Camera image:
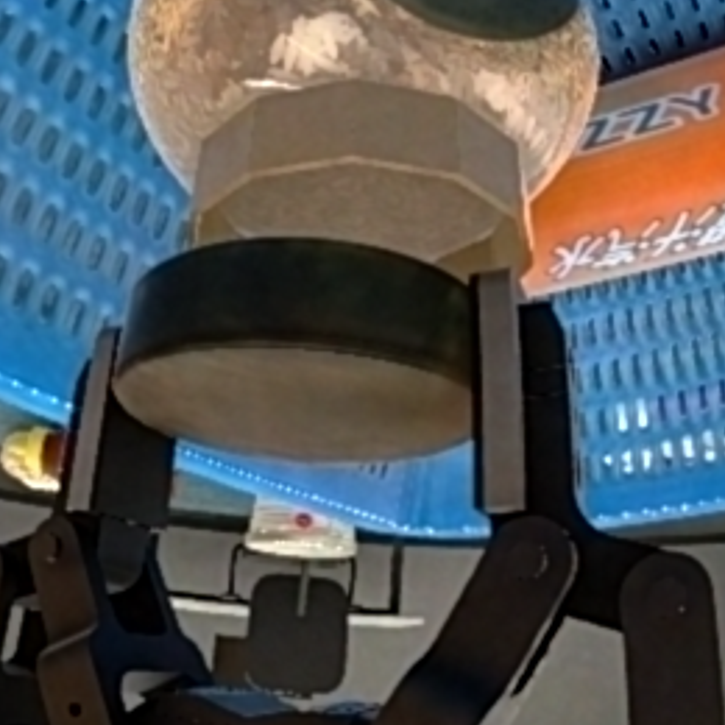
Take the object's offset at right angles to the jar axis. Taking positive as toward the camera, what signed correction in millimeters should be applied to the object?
+14.7 mm

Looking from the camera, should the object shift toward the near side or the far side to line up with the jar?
Near side

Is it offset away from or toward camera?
Away

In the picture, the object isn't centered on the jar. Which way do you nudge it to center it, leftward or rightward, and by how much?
Rightward, 7.5 mm

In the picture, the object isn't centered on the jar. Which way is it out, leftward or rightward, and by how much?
Leftward, 7.5 mm
